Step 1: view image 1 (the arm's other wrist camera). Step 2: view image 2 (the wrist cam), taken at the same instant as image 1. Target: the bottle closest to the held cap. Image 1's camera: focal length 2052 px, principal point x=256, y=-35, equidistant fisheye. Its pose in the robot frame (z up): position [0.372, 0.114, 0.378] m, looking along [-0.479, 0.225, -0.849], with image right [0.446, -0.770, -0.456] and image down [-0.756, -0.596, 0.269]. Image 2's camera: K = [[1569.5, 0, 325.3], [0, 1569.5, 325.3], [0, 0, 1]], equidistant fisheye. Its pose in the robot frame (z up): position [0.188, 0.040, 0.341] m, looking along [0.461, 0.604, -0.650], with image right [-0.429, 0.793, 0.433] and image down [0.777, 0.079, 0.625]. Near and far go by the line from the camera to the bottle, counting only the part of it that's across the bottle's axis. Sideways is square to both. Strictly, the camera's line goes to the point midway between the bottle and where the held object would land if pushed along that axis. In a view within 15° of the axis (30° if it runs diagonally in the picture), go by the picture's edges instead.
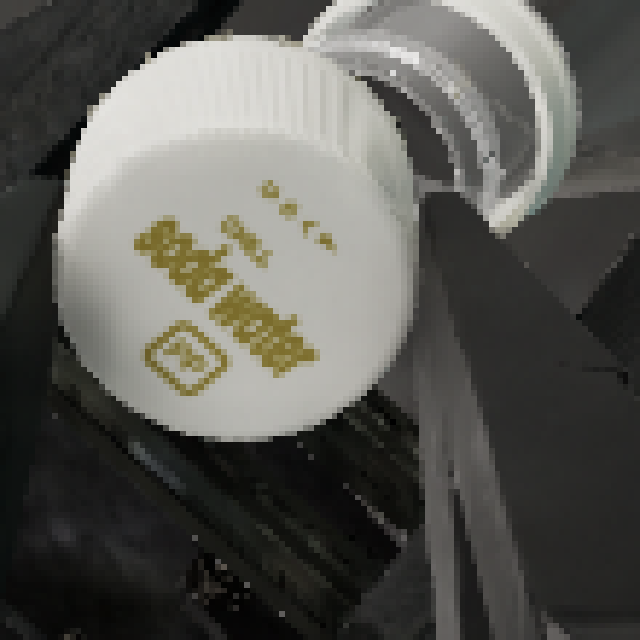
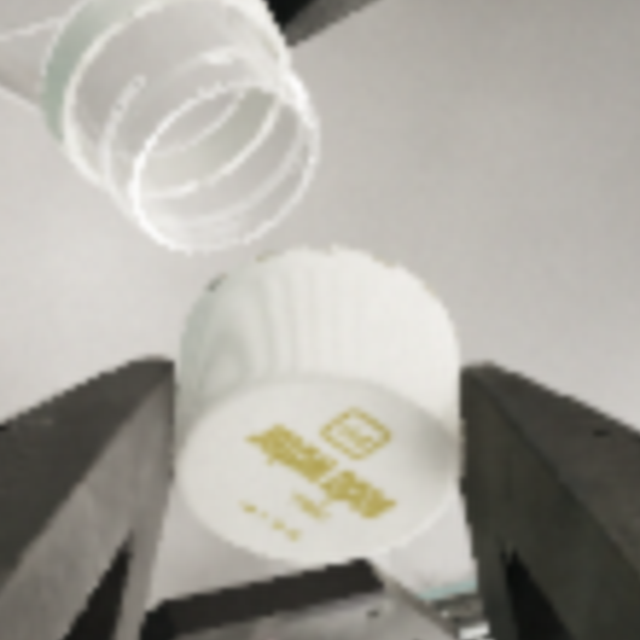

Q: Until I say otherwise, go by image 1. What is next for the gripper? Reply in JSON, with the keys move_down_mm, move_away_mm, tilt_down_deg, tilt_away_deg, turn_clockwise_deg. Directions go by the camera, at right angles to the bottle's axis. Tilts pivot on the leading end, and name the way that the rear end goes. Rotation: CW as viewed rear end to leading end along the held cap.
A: {"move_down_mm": 5.3, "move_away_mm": 5.7, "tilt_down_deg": -19, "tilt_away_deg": 18, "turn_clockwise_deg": 0}
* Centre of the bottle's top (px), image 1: x=354, y=174
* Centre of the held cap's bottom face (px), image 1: x=241, y=193
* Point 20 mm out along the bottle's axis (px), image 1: x=263, y=251
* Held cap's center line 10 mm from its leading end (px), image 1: x=238, y=245
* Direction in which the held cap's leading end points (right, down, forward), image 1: [0.02, -0.33, 0.94]
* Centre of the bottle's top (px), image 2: x=227, y=169
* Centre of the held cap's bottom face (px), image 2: x=318, y=351
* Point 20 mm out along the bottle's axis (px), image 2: x=299, y=272
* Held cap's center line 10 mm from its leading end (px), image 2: x=317, y=417
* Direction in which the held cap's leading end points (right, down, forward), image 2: [0.00, -0.68, 0.73]
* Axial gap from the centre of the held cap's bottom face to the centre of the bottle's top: 24.8 mm
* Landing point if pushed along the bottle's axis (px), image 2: x=229, y=220
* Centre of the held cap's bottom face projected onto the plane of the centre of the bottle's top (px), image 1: x=358, y=102
